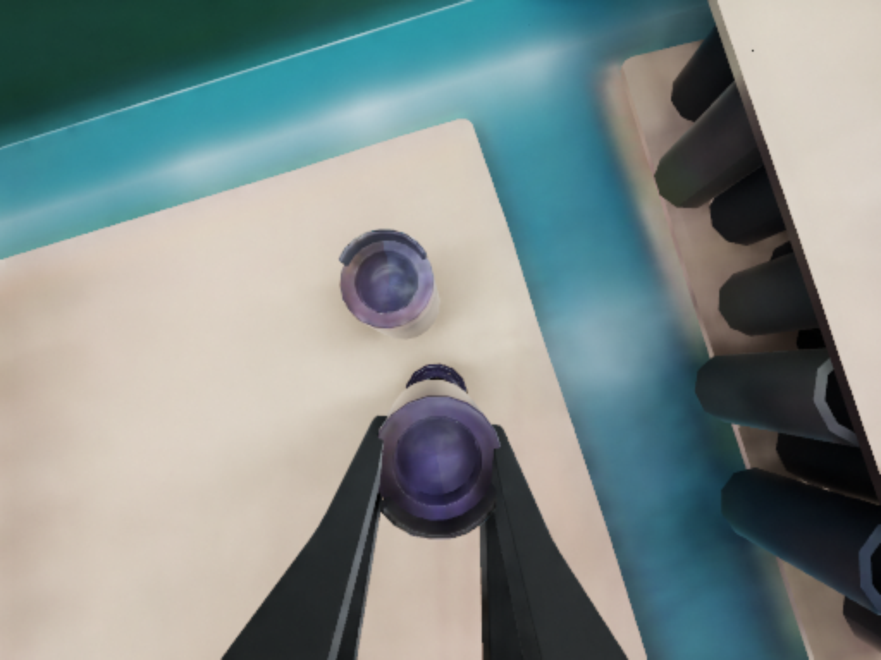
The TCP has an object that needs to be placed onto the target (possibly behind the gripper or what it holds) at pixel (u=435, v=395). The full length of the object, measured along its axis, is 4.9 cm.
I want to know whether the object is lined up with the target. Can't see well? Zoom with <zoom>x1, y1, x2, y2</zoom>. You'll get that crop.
<zoom>330, 330, 510, 510</zoom>
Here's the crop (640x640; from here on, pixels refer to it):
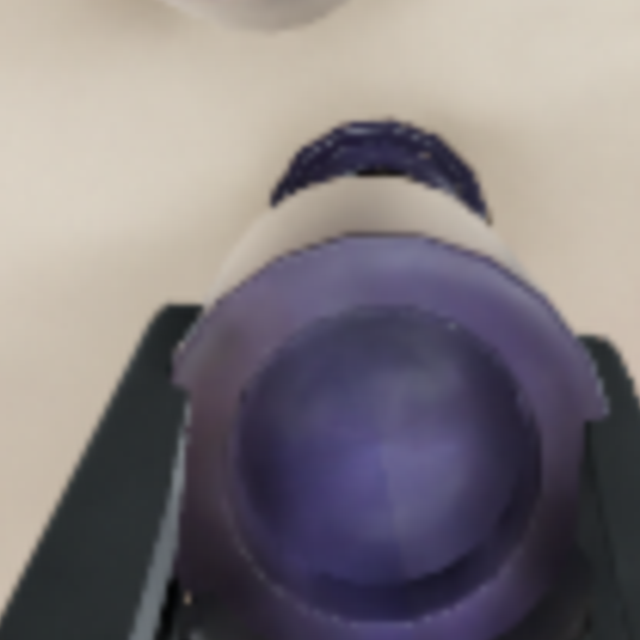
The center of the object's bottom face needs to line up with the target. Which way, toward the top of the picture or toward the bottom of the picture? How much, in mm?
up, 8.4 mm
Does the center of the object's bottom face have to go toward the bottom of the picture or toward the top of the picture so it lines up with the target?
up
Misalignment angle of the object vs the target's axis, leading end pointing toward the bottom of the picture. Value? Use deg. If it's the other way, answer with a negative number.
-4
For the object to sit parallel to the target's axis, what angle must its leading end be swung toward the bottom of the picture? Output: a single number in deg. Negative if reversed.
4
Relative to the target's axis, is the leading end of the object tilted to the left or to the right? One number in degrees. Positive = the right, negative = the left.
-5
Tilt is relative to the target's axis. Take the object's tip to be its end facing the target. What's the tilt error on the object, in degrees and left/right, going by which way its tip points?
5° left
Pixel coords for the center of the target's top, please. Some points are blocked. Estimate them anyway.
(375, 233)
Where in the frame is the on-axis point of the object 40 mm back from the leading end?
(381, 453)
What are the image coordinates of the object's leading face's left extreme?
(206, 336)
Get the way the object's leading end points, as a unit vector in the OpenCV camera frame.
[-0.04, 0.03, 1.00]
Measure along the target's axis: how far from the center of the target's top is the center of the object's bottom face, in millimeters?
Can't tell exactly from nearly end-on: about 17 to 34 mm. A look from the side would help.
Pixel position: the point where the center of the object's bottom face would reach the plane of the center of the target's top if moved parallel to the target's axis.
(380, 312)
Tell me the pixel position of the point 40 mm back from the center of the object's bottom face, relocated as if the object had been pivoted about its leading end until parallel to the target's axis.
(334, 411)
